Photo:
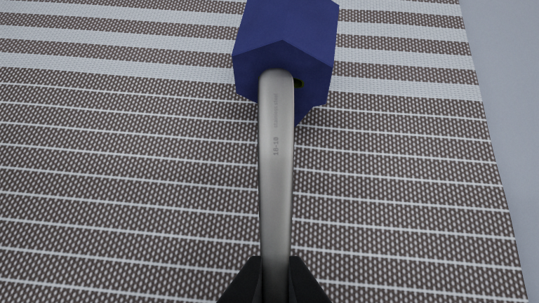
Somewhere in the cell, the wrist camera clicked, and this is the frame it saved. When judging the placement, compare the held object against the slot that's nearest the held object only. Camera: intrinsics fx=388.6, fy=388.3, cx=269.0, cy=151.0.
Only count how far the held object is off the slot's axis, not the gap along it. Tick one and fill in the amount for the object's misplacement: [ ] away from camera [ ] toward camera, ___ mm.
Toward camera, 6.9 mm
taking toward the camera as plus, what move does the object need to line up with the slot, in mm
-6.9 mm
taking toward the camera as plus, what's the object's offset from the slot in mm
+6.9 mm
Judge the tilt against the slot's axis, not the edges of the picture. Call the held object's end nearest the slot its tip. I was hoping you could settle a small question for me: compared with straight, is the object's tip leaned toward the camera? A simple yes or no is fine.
Yes
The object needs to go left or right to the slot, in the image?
Right
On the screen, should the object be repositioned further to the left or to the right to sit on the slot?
It should be repositioned further to the right.
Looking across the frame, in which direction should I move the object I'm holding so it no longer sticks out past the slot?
To the right.
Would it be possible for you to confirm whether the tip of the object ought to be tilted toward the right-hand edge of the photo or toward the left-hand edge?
It ought to be tilted toward the right-hand edge.
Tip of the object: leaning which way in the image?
Left
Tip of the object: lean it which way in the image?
Right
